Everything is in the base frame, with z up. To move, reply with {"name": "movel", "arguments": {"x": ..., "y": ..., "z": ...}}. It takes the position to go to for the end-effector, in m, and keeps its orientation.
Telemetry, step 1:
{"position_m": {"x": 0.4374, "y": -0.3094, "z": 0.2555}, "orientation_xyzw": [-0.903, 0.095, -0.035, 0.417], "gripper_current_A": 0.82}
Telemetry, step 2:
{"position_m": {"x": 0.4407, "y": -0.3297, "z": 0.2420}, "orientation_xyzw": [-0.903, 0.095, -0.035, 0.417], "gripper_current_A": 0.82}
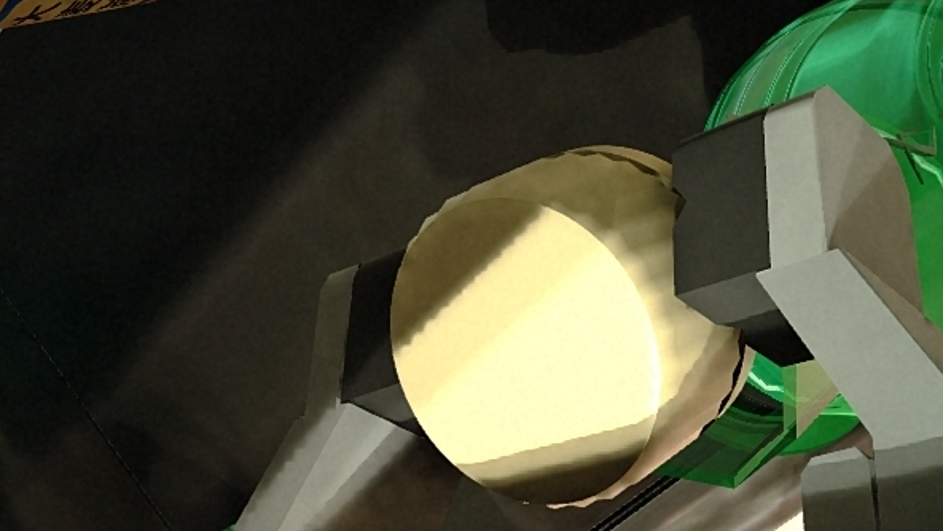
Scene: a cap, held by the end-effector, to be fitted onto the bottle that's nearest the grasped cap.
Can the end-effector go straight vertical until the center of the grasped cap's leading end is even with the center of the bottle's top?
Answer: {"name": "movel", "arguments": {"x": 0.4407, "y": -0.3297, "z": 0.2322}}
